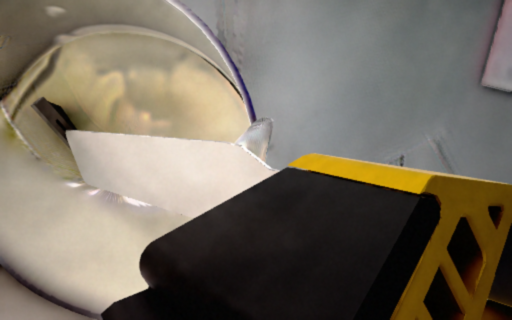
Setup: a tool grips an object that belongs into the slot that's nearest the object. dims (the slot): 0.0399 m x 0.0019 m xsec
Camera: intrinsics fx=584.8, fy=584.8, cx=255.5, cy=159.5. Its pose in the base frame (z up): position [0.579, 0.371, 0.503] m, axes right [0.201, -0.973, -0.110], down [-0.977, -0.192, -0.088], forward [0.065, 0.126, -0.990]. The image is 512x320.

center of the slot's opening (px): (76, 142)
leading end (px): (74, 156)
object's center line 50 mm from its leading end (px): (99, 161)
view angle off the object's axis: 17°
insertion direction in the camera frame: [-0.49, -0.04, 0.87]
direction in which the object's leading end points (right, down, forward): [-0.55, -0.07, 0.83]
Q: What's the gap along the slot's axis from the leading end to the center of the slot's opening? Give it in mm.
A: Hard to tell from nearly end-on: roughly 0 to 11 mm. A side view would help.
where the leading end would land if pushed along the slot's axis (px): (73, 156)
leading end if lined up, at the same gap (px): (77, 142)
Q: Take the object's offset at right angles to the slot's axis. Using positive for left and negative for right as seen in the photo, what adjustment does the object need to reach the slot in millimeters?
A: -2 mm
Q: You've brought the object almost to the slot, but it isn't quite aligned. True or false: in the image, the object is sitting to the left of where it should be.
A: True
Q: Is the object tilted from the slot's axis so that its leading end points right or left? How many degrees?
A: left, 4°
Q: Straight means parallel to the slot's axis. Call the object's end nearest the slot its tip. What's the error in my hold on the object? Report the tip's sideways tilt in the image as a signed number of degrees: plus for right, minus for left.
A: -4°
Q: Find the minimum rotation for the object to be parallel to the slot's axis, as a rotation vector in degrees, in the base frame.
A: [-4, 0, 0]
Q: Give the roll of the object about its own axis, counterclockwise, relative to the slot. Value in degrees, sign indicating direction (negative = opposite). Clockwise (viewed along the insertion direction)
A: -20
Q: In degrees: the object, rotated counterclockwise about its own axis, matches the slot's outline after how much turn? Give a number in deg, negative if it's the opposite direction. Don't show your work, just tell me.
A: +20
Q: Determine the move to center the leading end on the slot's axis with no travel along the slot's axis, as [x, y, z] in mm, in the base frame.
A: [9.7, 0.0, 0.0]
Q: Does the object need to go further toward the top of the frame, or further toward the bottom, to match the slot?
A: Further toward the top
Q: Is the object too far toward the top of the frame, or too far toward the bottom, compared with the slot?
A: Too far toward the bottom
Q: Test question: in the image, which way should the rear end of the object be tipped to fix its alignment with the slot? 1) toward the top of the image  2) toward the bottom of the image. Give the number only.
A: 1
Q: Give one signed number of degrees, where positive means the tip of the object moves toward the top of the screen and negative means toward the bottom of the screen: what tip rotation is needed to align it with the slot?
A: -2
